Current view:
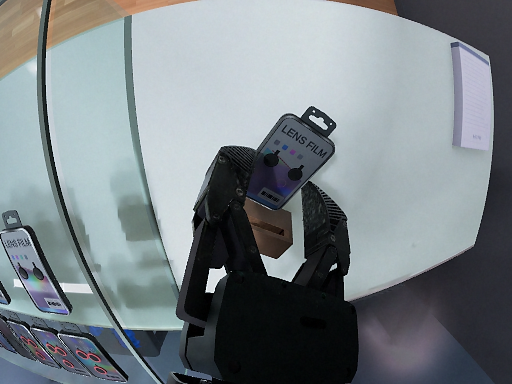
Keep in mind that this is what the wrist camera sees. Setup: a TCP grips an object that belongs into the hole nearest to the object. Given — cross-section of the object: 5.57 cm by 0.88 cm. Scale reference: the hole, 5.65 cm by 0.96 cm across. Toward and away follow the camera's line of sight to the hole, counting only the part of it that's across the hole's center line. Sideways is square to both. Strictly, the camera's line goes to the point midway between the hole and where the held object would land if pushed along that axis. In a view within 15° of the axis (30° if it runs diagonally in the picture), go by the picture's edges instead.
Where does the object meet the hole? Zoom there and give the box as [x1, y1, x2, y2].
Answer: [150, 80, 350, 280]
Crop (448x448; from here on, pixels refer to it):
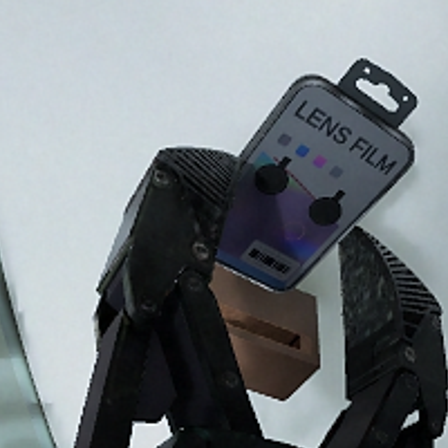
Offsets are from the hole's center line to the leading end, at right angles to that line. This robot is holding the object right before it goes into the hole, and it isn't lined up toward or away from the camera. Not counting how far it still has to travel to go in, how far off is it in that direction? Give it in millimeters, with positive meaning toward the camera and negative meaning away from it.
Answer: -6.4 mm
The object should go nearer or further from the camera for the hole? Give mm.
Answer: Nearer, 6.4 mm.
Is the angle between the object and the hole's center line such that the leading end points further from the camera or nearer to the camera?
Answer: nearer
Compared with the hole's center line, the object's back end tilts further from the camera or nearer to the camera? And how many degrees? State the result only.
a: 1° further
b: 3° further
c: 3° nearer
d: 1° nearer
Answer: b
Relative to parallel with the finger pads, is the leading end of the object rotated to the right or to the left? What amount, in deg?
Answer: left, 1°
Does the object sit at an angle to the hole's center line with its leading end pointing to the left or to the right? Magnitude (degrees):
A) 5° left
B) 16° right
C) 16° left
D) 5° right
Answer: A
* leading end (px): (233, 267)
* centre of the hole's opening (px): (247, 323)
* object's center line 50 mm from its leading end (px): (300, 189)
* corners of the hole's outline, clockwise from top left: (192, 293), (300, 334), (300, 350), (189, 309)
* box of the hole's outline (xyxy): [189, 293, 300, 350]
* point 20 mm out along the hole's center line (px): (268, 296)
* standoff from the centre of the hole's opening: 16.4 mm
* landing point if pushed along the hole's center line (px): (218, 290)
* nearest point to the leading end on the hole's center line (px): (264, 301)
